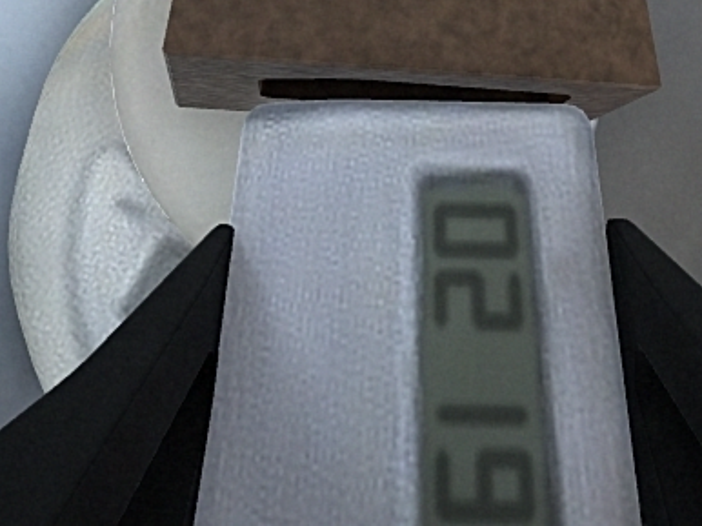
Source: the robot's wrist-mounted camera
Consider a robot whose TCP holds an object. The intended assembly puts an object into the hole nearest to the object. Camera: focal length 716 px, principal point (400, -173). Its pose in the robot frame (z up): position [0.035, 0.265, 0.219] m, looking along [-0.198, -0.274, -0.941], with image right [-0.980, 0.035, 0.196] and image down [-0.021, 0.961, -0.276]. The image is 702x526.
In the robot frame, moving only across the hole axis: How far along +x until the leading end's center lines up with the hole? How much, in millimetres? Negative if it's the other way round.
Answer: -1.8
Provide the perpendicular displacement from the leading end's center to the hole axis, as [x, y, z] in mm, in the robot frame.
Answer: [-1.8, 3.2, -10.3]
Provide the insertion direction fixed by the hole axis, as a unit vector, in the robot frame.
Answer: [-0.11, -0.95, -0.28]
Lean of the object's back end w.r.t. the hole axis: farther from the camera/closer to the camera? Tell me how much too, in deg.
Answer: 0 degrees
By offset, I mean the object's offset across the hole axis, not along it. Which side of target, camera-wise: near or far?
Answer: Near.
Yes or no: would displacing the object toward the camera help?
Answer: No
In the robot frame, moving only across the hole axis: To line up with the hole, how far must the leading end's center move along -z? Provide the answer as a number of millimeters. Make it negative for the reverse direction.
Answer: +10.3
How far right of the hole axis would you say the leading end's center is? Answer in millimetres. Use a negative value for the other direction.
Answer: +0.4
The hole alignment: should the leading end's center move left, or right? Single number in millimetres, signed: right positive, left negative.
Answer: -0.4
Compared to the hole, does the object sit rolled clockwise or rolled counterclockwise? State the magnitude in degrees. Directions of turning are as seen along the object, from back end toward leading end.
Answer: Counterclockwise, 12 degrees
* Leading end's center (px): (418, 109)
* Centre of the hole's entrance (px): (415, 95)
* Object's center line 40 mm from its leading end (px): (417, 441)
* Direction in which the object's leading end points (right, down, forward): [0.02, -0.83, 0.55]
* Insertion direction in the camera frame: [0.02, -0.84, 0.55]
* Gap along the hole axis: 4.5 mm
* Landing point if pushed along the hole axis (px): (418, 80)
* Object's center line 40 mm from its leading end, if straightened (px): (416, 440)
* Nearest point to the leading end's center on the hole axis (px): (415, 123)
